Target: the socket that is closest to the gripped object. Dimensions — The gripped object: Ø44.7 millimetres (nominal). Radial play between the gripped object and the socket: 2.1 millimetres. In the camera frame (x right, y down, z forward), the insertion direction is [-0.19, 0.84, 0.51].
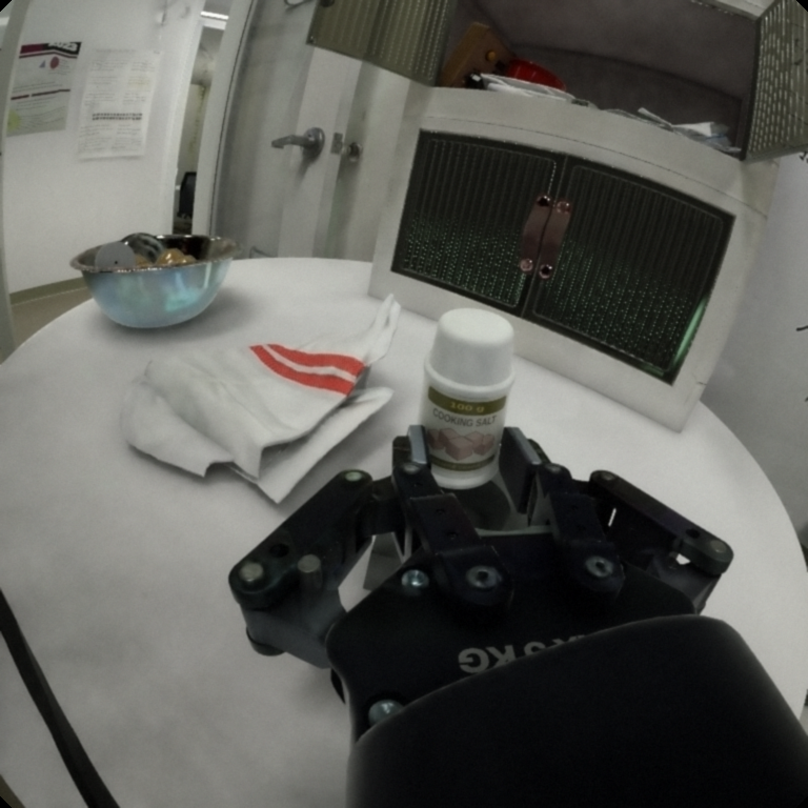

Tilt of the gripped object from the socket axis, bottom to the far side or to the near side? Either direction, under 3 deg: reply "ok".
far side
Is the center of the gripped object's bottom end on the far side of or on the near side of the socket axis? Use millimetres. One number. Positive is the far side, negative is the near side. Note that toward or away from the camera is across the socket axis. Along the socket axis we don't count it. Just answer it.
+7.3
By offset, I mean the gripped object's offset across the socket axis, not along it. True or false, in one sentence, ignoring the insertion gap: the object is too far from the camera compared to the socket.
True, it is too far from the camera.
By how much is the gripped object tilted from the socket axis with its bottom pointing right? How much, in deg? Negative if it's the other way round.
+6
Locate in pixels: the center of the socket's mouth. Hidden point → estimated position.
(464, 499)
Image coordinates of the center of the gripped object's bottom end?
(454, 454)
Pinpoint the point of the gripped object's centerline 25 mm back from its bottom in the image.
(461, 414)
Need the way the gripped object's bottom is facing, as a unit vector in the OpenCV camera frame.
[-0.04, 0.80, 0.60]
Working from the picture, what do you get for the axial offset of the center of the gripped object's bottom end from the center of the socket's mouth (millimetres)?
18.3
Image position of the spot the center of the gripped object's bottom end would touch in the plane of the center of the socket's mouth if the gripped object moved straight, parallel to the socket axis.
(444, 482)
